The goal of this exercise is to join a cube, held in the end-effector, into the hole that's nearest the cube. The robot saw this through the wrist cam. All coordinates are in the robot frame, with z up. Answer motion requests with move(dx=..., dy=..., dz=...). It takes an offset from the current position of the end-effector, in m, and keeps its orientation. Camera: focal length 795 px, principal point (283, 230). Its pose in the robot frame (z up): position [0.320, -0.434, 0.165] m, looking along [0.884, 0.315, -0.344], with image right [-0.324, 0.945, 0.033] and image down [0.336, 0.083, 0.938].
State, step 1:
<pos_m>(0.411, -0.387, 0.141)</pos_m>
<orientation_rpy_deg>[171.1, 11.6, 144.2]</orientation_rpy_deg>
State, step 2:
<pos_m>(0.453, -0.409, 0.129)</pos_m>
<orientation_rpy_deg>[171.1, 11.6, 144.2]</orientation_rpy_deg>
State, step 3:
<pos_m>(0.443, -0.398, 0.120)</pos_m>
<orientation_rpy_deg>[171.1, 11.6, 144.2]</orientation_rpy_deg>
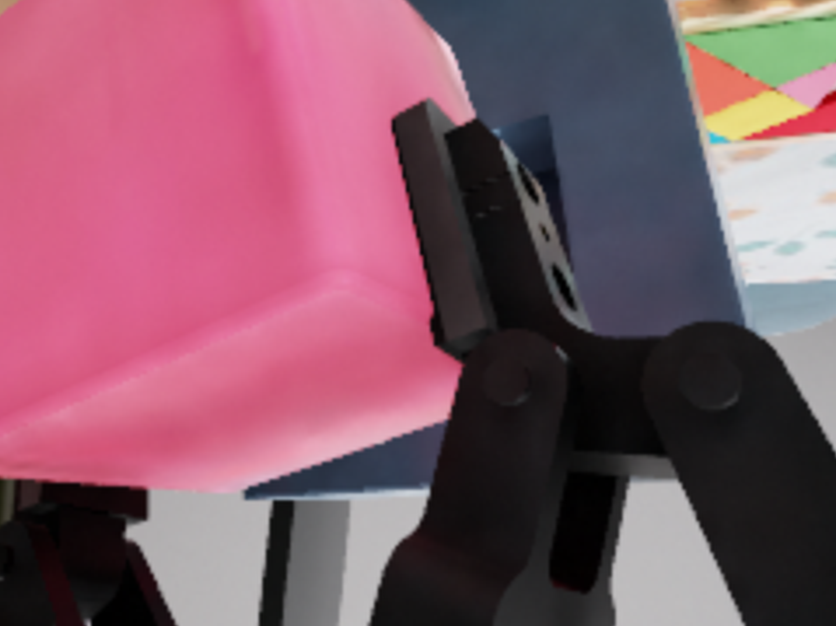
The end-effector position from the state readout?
(0.443, -0.398, 0.120)
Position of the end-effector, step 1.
(0.411, -0.387, 0.141)
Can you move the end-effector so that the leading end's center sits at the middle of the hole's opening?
move(dx=0.049, dy=0.052, dz=-0.020)
